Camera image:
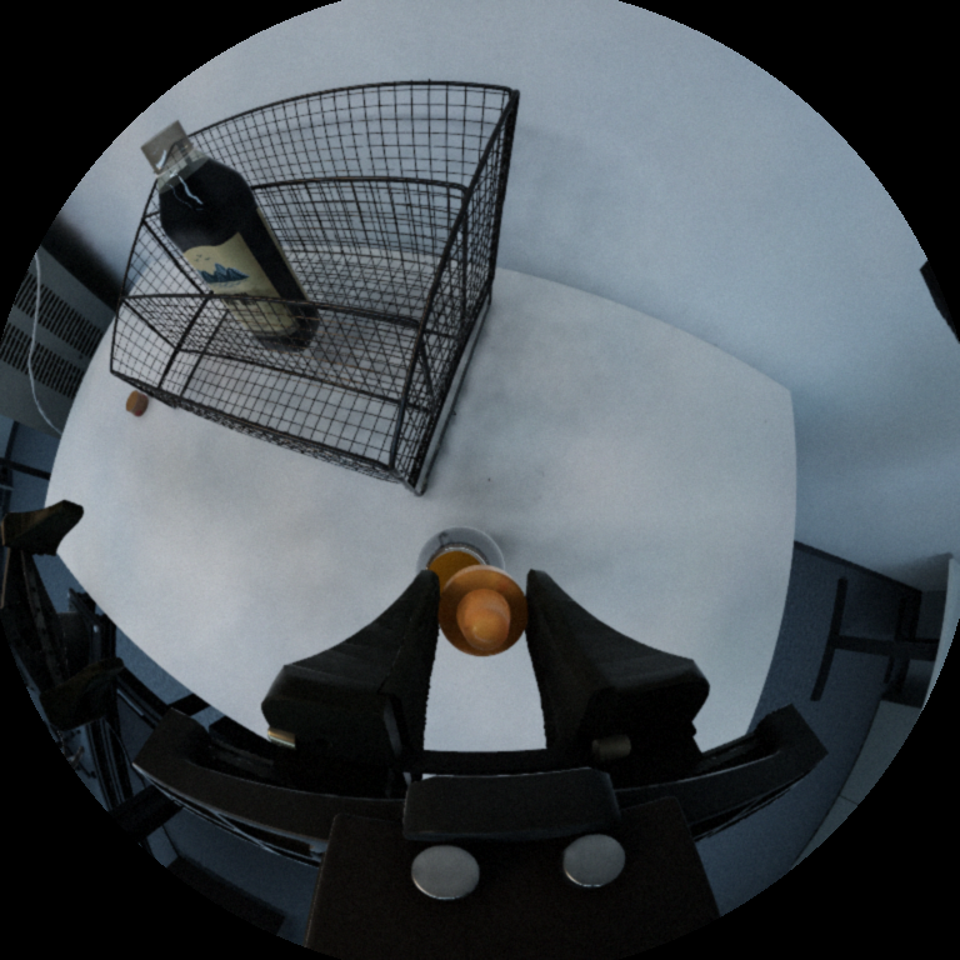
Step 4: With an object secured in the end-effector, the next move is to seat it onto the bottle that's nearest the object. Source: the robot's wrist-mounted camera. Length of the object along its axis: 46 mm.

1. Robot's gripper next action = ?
Move the object 10.0 mm to the left and 8.1 mm toward the top of the picture. Then push it straight on.
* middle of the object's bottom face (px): (481, 605)
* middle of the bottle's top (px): (456, 580)
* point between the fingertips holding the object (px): (482, 592)
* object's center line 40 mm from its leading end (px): (486, 628)
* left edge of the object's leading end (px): (439, 605)
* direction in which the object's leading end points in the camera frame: [-0.02, 0.21, 0.98]
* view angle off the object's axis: 9°
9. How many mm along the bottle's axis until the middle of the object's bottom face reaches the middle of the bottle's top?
Can't tell exactly from nearly end-on: about 5 to 20 mm. A look from the side would settle it.
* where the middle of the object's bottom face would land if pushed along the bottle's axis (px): (480, 599)
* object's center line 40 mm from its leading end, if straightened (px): (487, 629)
